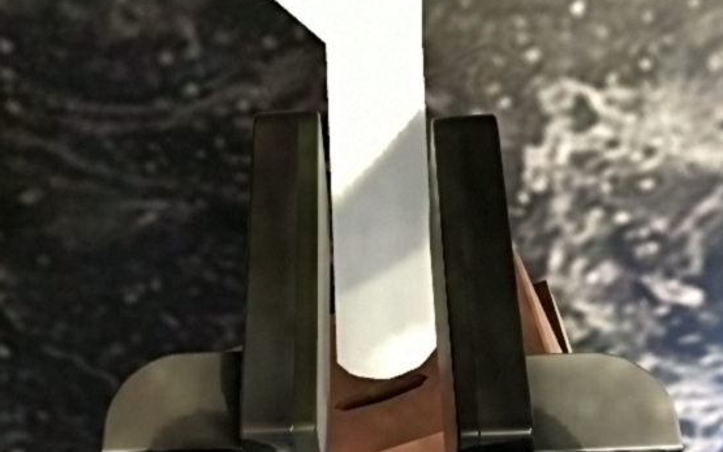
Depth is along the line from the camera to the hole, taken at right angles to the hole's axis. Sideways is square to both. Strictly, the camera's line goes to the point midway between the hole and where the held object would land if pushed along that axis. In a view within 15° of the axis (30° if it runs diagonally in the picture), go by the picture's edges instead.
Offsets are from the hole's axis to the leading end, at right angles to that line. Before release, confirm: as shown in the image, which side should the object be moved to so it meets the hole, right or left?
Left
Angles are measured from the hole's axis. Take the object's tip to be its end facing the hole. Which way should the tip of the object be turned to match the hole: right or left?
Right
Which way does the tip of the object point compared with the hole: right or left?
Left
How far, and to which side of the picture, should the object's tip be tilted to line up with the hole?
12° to the right
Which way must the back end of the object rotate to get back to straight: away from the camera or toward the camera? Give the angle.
Away from the camera, 12°
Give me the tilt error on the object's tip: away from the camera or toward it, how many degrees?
Away from the camera, 12°
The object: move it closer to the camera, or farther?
Farther
